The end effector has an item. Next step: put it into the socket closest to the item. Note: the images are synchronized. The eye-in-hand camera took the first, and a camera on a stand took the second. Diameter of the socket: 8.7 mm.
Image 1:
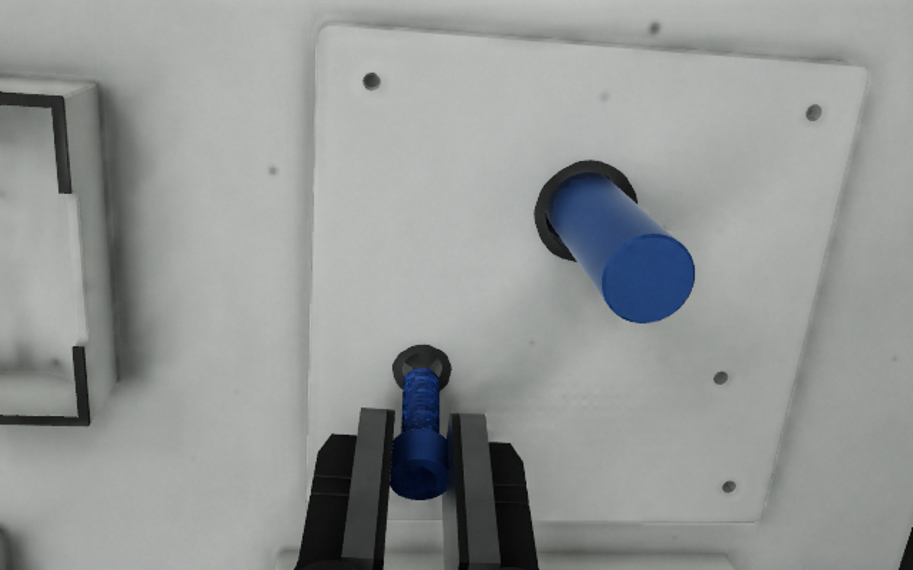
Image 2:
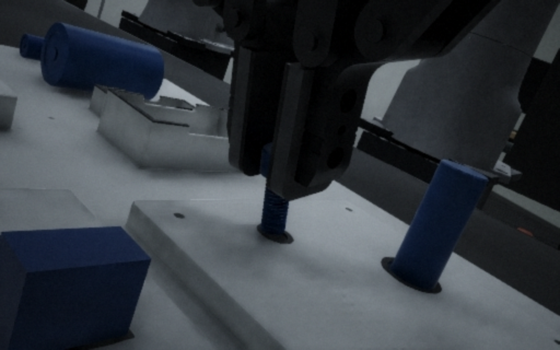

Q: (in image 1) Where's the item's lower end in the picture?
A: (421, 381)
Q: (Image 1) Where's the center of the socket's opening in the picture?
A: (422, 370)
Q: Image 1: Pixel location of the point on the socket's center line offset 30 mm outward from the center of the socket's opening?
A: (431, 442)
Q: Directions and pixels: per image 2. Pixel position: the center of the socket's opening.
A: (275, 233)
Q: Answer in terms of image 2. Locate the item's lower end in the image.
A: (272, 229)
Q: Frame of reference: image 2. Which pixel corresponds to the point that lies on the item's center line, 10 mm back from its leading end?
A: (276, 202)
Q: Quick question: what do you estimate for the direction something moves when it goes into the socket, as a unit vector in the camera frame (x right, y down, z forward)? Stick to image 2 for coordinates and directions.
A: [-0.34, 0.90, 0.27]
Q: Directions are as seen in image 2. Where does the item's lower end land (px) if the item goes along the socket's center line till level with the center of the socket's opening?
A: (271, 233)
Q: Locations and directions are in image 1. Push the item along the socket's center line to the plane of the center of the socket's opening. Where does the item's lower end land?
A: (421, 378)
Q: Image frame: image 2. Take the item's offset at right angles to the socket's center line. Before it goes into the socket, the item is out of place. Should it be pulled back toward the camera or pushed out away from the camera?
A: Pushed out
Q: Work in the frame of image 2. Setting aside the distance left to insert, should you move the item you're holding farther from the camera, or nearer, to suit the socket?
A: Farther
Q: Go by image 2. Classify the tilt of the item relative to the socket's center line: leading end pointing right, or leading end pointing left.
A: Right
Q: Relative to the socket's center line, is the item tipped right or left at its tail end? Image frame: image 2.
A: Left
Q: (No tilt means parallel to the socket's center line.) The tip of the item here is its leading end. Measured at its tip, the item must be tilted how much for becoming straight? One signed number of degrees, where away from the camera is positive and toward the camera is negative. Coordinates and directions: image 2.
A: -11°
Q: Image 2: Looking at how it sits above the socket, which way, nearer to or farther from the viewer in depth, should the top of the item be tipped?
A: Away from the viewer
